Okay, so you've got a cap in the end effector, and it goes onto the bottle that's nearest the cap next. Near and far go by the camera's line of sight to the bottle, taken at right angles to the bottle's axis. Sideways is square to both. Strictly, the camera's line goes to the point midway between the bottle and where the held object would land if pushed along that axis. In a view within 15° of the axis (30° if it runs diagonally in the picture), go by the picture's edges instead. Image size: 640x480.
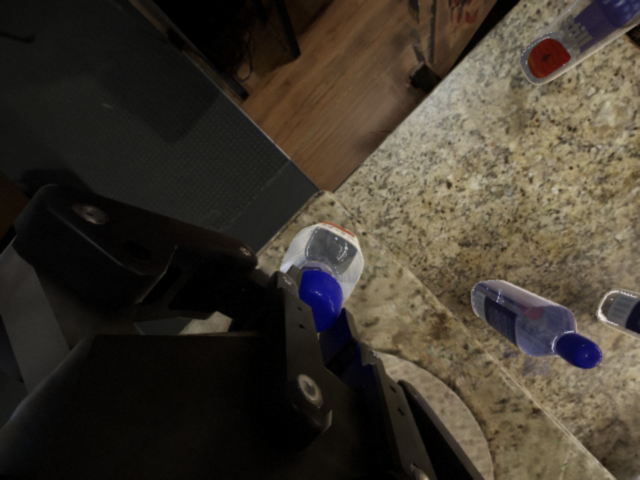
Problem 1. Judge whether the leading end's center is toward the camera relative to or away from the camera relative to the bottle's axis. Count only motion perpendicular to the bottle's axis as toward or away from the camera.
Toward
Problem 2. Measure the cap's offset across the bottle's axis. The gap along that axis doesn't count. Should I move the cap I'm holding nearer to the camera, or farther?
I should move it farther.
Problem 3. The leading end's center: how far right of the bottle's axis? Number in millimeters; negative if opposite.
4.8
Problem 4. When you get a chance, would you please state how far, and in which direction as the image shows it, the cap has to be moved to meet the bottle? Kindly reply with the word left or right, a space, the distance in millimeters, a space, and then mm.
left 4.8 mm
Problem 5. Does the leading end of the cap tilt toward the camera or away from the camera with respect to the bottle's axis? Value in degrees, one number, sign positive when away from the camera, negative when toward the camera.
-15.8
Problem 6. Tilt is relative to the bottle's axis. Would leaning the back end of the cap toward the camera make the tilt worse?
No
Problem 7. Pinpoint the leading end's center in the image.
(316, 292)
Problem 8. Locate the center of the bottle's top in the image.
(311, 285)
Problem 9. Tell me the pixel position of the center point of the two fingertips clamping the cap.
(310, 303)
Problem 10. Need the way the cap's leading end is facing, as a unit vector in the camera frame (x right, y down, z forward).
[0.21, -0.35, 0.91]
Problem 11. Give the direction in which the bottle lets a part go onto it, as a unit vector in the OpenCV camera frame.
[0.12, -0.10, 0.99]
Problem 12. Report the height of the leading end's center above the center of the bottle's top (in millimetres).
13.1
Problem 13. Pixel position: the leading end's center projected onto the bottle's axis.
(307, 292)
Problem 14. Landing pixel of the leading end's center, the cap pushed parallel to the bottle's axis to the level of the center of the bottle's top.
(319, 285)
